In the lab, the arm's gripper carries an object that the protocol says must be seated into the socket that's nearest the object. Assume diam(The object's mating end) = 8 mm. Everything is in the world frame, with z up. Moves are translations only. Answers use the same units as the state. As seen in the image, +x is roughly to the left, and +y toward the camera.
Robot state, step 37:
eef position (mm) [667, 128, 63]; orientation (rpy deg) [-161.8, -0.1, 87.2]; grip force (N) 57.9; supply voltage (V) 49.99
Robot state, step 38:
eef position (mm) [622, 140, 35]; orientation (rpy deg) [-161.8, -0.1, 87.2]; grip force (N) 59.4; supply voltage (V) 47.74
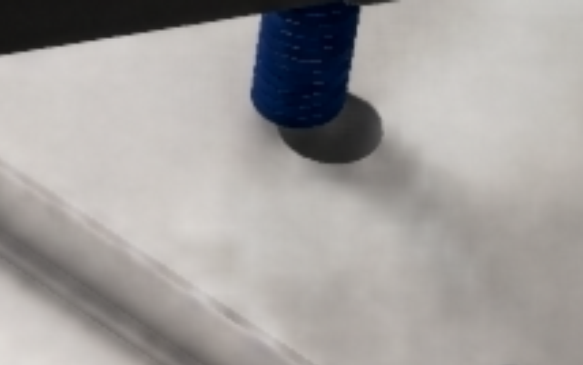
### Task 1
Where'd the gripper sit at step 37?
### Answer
[667, 128, 63]
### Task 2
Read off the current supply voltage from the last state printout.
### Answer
47.74 V
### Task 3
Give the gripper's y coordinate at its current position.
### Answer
140 mm
